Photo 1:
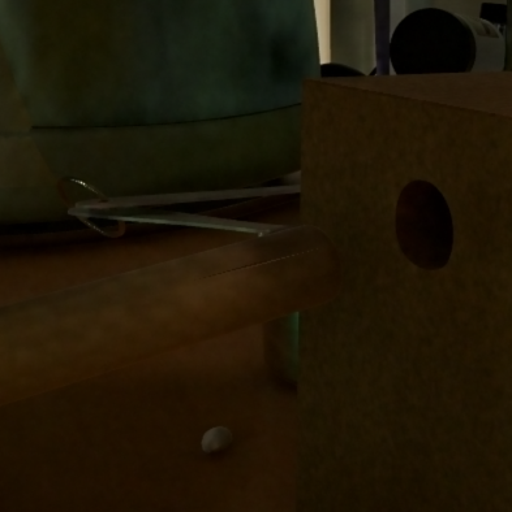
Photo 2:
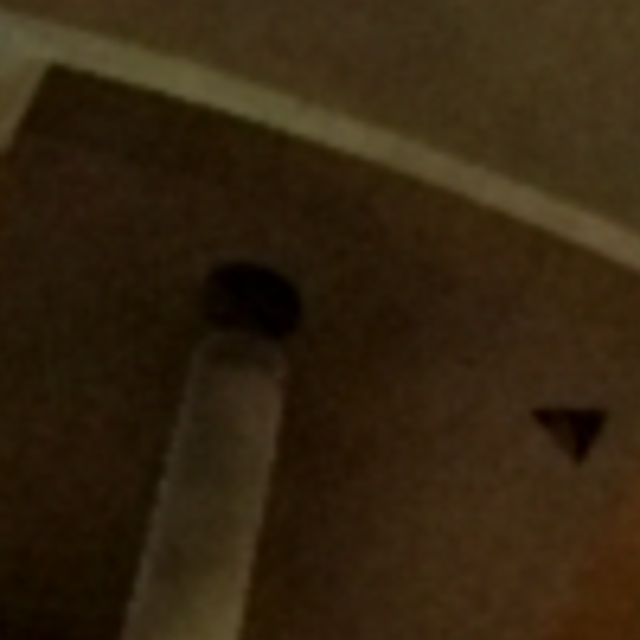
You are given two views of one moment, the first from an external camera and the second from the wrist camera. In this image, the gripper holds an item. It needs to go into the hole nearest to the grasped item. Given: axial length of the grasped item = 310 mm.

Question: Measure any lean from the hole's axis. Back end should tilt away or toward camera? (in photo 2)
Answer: toward

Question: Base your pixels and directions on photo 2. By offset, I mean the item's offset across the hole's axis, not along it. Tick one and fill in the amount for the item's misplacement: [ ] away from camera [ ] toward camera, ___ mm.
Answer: Away from camera, 3 mm

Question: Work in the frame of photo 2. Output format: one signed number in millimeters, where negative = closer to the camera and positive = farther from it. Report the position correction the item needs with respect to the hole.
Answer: -3

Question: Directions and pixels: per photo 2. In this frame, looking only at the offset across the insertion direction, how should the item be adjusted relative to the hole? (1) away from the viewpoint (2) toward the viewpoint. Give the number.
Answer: 2

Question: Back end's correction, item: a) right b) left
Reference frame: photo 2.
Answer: a

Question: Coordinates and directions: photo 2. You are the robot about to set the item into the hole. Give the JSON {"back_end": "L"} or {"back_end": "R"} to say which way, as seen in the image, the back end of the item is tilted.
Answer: {"back_end": "L"}
